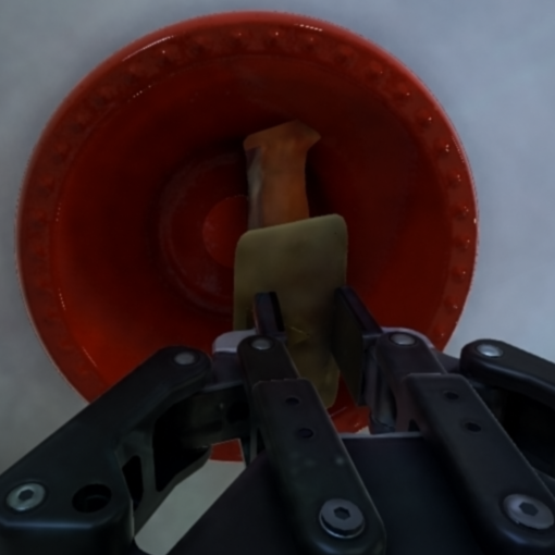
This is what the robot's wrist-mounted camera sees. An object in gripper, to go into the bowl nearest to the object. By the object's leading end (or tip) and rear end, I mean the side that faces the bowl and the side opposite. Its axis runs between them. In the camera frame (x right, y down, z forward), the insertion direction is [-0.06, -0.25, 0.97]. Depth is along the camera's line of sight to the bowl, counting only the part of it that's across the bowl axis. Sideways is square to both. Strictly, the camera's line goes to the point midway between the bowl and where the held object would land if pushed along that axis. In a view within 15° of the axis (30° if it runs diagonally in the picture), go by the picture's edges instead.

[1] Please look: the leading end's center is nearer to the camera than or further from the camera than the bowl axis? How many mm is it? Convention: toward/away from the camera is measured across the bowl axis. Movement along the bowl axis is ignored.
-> 21 mm further

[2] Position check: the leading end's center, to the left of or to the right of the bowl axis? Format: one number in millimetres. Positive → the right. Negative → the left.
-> 2

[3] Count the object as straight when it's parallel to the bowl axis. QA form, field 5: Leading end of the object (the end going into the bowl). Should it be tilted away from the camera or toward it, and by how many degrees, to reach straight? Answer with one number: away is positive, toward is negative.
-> 3°

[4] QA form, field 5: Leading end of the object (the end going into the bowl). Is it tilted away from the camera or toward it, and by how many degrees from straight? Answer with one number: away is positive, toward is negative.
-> -3°
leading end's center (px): x=288, y=316
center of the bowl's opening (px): x=253, y=262
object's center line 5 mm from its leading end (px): x=291, y=323
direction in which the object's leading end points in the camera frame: [-0.07, -0.31, 0.95]
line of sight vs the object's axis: 27°
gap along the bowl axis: 3 mm
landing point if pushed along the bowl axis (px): x=286, y=313
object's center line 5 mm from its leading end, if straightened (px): x=291, y=322
